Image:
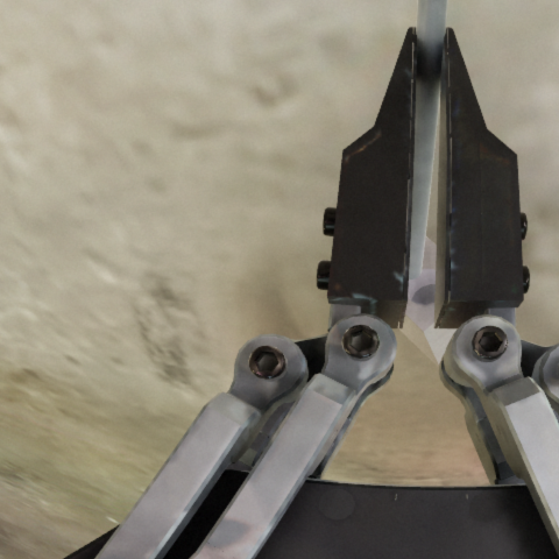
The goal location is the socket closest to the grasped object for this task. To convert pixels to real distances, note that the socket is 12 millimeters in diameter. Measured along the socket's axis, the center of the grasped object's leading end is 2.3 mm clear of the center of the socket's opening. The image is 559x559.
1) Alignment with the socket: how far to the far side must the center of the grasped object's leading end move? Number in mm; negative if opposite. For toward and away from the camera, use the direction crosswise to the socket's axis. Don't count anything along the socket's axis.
-5
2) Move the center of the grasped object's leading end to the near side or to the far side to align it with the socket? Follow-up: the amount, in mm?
Near side, 5 mm
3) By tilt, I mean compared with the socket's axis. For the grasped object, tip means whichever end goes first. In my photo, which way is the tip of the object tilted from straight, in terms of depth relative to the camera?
Toward the camera
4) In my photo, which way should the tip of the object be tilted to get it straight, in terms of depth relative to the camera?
Away from the camera
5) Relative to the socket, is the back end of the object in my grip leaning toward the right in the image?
Yes
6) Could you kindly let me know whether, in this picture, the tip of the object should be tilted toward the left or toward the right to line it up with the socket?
The tip should be tilted toward the right.
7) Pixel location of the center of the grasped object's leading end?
(410, 273)
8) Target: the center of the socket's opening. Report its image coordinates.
(425, 286)
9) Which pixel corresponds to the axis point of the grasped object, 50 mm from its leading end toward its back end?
(421, 156)
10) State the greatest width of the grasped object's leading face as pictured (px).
21 px
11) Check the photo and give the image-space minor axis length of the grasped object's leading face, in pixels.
16 px
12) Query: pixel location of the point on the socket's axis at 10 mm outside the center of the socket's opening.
(419, 271)
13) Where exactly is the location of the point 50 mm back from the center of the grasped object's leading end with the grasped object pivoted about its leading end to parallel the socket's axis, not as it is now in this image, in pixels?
(371, 176)
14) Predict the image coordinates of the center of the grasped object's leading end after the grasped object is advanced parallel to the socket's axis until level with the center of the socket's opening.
(412, 276)
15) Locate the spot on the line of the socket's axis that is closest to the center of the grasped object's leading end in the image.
(424, 283)
